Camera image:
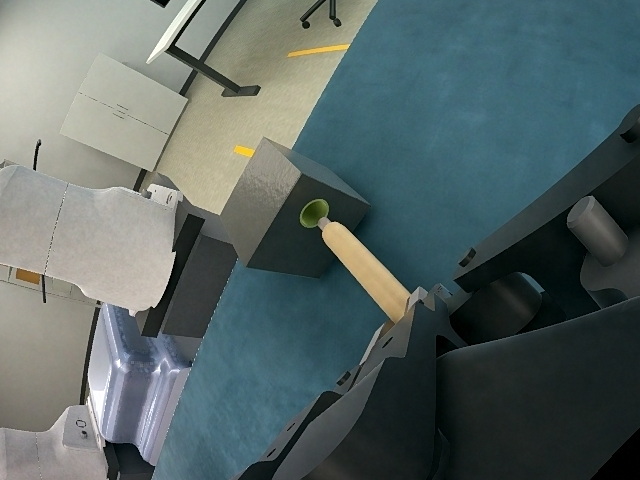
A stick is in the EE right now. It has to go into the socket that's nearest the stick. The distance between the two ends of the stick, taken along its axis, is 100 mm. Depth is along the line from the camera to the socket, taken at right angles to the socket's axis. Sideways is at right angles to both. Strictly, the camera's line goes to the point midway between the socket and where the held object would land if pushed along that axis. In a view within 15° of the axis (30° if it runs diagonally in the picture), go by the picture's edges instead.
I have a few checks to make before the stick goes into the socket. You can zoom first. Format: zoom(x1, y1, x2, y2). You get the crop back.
zoom(270, 190, 380, 300)
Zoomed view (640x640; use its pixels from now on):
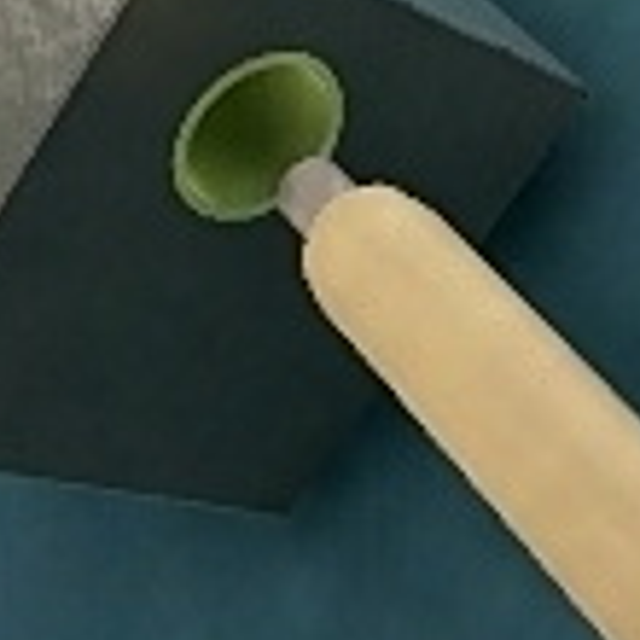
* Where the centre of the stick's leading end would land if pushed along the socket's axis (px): [249, 122]
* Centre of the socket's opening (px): [260, 138]
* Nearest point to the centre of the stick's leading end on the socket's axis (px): [311, 195]
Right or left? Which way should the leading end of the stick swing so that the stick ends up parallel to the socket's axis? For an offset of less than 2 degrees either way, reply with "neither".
neither
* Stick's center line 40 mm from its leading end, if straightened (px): [569, 479]
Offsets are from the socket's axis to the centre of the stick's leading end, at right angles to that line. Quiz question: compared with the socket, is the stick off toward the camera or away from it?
Toward it
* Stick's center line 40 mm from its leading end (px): [585, 487]
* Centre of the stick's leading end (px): [301, 179]
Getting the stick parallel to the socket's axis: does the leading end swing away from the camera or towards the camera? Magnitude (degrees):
Away, 4 degrees
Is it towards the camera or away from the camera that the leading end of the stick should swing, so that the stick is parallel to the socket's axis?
Away
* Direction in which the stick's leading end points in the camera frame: [-0.53, -0.61, 0.59]
